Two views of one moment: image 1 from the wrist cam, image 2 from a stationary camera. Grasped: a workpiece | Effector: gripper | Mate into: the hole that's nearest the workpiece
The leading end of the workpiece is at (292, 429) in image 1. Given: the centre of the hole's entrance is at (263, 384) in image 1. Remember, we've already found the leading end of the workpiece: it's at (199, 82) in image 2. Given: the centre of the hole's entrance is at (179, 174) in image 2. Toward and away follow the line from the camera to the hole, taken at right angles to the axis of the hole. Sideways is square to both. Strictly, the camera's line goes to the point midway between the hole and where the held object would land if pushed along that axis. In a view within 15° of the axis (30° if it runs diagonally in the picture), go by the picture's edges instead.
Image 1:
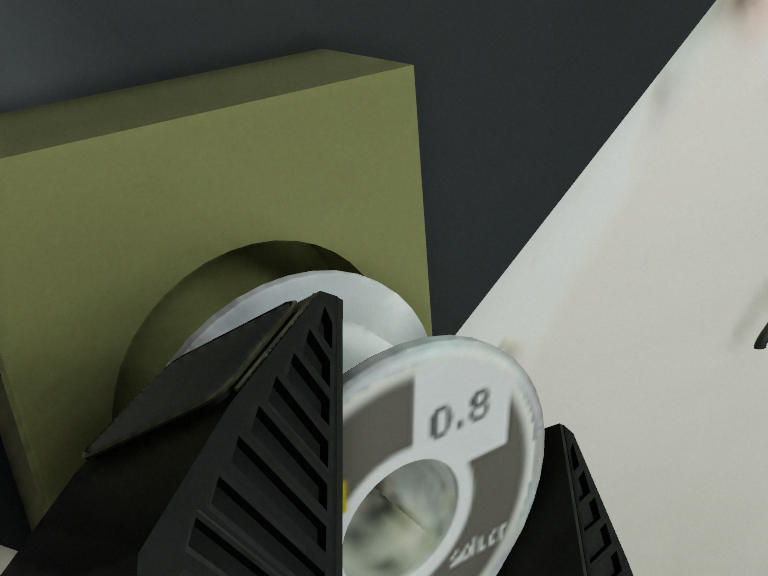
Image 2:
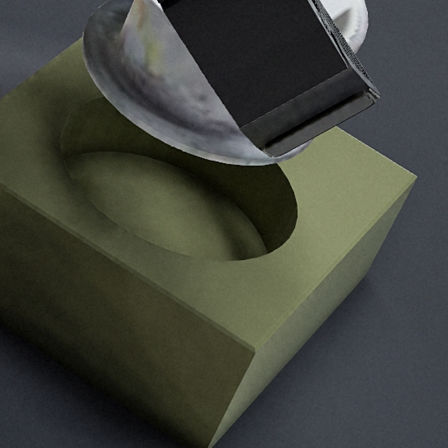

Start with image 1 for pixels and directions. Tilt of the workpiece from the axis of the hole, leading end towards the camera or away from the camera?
Towards
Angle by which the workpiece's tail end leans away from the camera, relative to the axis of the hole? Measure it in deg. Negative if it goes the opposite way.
3
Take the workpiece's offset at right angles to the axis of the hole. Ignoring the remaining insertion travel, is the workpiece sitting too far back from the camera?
No.
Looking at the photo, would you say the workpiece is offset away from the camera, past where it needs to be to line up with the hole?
No
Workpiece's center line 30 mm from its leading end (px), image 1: (404, 525)
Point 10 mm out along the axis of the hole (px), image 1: (288, 406)
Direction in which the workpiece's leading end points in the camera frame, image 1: [-0.61, -0.33, 0.72]
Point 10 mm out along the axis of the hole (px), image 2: (194, 141)
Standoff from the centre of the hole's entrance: 22.1 mm
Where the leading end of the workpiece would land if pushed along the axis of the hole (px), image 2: (167, 155)
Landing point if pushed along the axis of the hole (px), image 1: (234, 379)
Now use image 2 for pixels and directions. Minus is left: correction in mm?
4.5 mm
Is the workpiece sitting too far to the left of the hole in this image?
Yes
